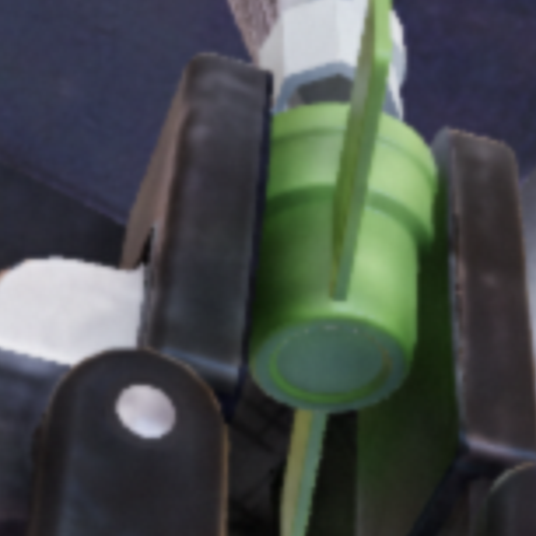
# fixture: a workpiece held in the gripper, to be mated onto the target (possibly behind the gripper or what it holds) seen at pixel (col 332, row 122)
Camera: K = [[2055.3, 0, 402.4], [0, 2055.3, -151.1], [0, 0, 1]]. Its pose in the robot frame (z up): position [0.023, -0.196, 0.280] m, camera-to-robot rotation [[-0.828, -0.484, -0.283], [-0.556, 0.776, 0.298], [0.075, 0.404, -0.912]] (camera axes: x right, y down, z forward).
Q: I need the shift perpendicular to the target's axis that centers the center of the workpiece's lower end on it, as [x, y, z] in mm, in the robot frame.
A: [-0.2, -0.7, 0.0]

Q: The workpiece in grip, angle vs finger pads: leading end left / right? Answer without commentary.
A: left

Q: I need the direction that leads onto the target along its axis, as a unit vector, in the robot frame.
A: [0.00, 0.00, -1.00]

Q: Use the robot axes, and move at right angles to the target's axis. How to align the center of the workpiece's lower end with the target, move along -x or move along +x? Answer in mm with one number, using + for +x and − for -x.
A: -0.2

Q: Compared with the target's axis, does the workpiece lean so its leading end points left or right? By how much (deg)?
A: right, 2.9°

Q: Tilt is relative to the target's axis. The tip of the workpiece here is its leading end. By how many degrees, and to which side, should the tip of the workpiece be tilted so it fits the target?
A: 2.9° to the left

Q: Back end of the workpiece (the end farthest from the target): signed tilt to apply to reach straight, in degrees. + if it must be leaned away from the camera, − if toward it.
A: -15.6°
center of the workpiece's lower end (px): (329, 173)
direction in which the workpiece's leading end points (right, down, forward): [-0.04, -0.64, 0.77]
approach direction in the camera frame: [-0.07, -0.40, 0.91]
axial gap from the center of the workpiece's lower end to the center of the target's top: 7.5 mm
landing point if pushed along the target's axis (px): (326, 127)
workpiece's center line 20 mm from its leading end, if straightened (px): (340, 316)
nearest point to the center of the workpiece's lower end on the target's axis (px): (336, 168)
